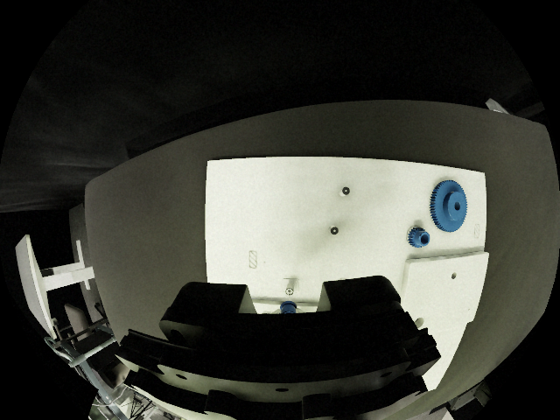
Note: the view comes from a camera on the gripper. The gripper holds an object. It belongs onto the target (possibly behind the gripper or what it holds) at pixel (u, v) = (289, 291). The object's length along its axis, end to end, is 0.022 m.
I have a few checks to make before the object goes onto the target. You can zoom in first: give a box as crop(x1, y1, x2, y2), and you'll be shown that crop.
crop(240, 240, 340, 340)
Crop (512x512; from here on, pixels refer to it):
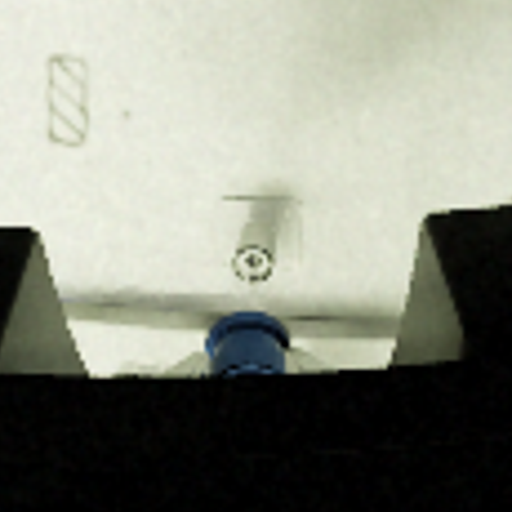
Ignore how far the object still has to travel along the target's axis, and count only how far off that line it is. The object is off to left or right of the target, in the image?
Right
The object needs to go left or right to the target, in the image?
Left
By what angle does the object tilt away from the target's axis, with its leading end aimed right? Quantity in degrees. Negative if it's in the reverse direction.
-7.8
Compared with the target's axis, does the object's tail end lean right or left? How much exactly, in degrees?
Right, 7.8°
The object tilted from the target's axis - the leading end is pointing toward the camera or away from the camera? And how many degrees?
Hard to tell from this view: somewhere between 20.0° toward and 9.0° away. A closer look or another angle would help.
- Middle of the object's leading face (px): (248, 342)
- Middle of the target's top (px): (252, 265)
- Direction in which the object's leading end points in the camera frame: [0.02, -0.13, 0.99]
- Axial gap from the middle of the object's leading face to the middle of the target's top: 33.5 mm
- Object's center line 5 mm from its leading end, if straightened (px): (245, 356)
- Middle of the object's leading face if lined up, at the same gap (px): (235, 341)
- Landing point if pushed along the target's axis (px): (263, 266)
